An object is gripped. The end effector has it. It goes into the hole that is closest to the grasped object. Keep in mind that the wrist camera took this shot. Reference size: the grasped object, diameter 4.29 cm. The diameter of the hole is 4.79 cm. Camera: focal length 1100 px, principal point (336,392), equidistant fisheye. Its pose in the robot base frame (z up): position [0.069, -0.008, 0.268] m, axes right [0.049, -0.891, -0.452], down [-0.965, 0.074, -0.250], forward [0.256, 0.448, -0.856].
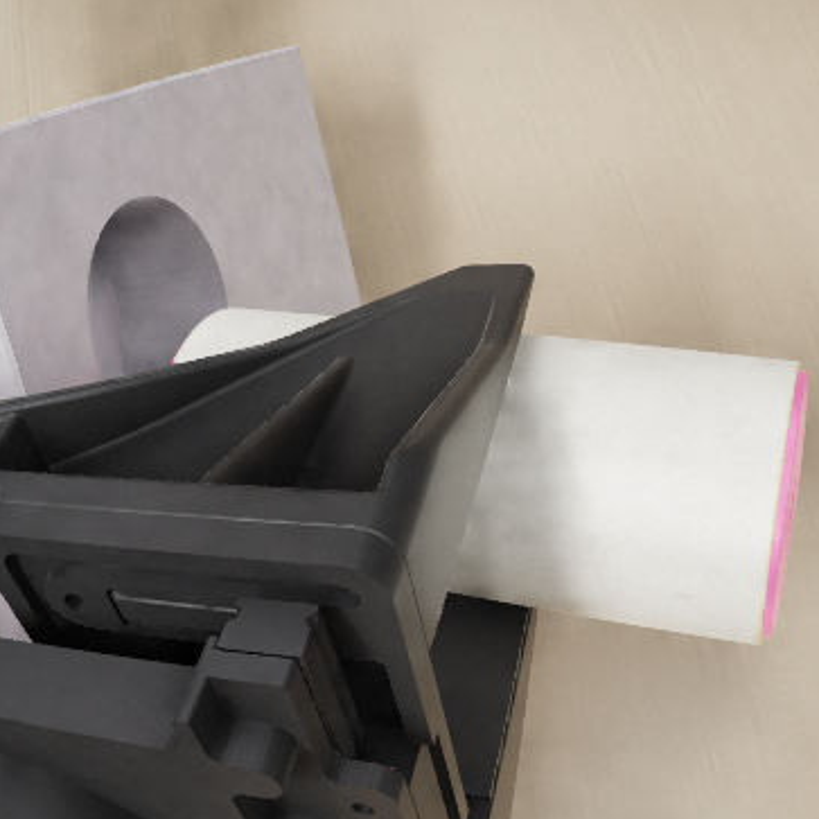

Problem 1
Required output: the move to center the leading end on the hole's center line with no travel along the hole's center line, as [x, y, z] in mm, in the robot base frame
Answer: [23.3, 0.0, -1.5]
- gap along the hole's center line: 16 mm
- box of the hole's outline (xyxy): [87, 195, 230, 437]
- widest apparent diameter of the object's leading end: 235 px
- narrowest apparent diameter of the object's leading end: 125 px
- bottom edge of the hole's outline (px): (177,437)
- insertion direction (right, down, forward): [-0.89, 0.07, 0.45]
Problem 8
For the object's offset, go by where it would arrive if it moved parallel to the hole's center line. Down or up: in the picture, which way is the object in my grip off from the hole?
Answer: down
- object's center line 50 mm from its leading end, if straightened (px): (479,406)
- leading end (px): (218,425)
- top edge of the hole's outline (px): (153,195)
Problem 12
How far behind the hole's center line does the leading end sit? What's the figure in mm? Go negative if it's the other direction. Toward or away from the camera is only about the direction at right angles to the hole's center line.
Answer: -9
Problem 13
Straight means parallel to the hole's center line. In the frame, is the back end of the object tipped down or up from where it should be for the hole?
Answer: down
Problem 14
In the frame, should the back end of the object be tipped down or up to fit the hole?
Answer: up
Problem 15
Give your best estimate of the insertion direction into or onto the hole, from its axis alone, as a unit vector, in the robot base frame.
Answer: [0.00, 1.00, 0.00]
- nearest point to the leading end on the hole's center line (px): (232,306)
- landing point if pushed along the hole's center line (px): (149,430)
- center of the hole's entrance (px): (164,316)
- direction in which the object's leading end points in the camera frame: [-0.89, -0.11, 0.44]
